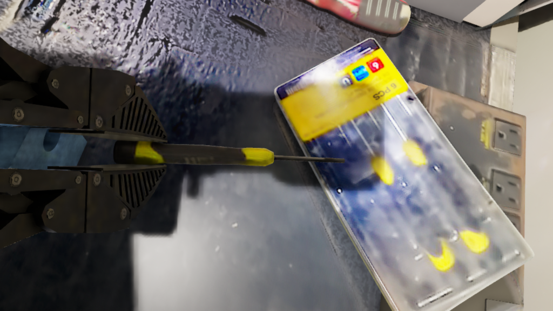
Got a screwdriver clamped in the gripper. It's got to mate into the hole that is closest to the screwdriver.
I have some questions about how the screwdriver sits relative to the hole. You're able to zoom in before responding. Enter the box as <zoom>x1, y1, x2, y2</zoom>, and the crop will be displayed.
<zoom>20, 50, 230, 260</zoom>
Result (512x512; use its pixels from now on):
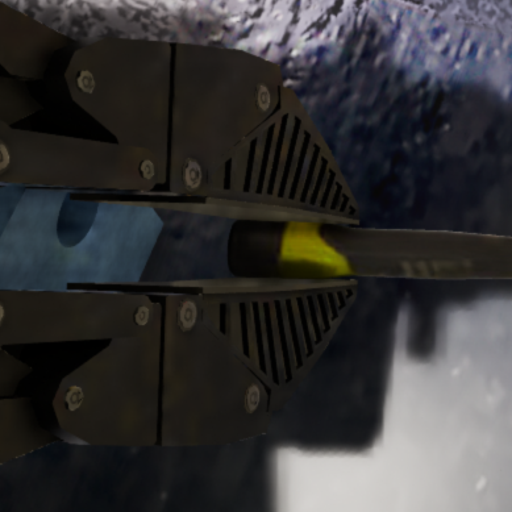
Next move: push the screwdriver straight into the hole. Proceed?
No. Tilt the screwdriver's rear end 12° toward the bottom of the picture, pivoting on its leading end. Then push it straight in.
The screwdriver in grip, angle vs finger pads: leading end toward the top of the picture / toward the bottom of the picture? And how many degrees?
0°
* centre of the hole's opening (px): [78, 211]
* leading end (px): [235, 247]
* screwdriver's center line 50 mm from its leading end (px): [443, 256]
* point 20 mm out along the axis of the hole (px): [166, 232]
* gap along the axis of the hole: 36.4 mm
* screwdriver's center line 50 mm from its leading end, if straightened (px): [437, 296]
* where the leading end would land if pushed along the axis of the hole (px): [78, 209]
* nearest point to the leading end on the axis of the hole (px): [235, 249]
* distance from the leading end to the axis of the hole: 0.5 mm
